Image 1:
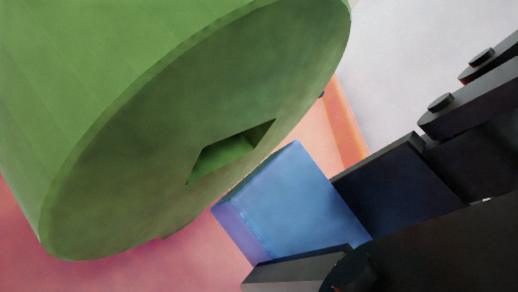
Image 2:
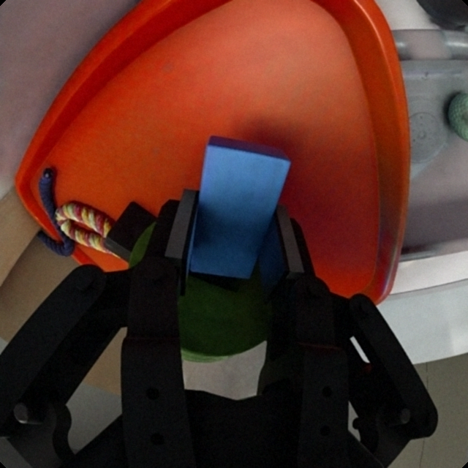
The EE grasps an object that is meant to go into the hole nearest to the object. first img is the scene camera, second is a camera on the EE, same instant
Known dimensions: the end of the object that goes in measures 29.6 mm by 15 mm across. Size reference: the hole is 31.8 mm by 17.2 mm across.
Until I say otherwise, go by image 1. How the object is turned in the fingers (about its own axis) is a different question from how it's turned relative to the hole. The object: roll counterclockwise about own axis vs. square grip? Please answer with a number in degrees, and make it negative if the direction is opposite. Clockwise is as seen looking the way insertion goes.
-1.8
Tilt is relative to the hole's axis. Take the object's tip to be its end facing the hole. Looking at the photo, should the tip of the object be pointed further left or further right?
It should be pointed further left.
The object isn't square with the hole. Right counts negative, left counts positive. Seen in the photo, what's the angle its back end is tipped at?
4.2°
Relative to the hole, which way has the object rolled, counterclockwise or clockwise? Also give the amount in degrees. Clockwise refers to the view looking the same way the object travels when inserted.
10.9 degrees counterclockwise
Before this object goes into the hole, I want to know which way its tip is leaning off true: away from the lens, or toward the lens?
Toward the lens
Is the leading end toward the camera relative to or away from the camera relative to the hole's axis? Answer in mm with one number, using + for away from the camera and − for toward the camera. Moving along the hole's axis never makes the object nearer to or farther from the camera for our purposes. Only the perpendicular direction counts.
-3
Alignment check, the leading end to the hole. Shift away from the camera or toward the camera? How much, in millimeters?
3 mm away
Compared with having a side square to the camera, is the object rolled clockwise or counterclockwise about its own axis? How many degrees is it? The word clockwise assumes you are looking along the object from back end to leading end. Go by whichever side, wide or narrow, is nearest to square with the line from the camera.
34.4 degrees clockwise
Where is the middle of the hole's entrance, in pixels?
(234, 149)
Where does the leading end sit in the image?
(254, 171)
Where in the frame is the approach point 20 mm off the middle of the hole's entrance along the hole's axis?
(279, 200)
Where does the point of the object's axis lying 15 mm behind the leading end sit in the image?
(286, 214)
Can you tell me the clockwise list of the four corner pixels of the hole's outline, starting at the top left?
(203, 147), (277, 117), (253, 150), (182, 186)
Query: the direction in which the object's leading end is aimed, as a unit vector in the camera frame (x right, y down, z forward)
[-0.60, -0.80, -0.02]
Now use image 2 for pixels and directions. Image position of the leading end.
(220, 265)
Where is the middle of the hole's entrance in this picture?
(214, 269)
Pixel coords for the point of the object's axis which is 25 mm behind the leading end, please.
(229, 225)
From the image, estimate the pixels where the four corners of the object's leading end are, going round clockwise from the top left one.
(193, 251), (247, 259), (249, 280), (189, 272)
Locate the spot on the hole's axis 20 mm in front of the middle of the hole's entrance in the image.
(222, 250)
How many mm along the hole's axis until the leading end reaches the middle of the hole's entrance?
10 mm
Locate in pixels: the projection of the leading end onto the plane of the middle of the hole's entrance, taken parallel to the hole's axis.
(216, 274)
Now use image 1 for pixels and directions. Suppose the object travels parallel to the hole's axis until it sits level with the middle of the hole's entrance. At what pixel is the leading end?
(232, 146)
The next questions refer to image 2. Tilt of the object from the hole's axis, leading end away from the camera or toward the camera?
toward
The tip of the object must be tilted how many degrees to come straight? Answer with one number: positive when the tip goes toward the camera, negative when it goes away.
-12.8°
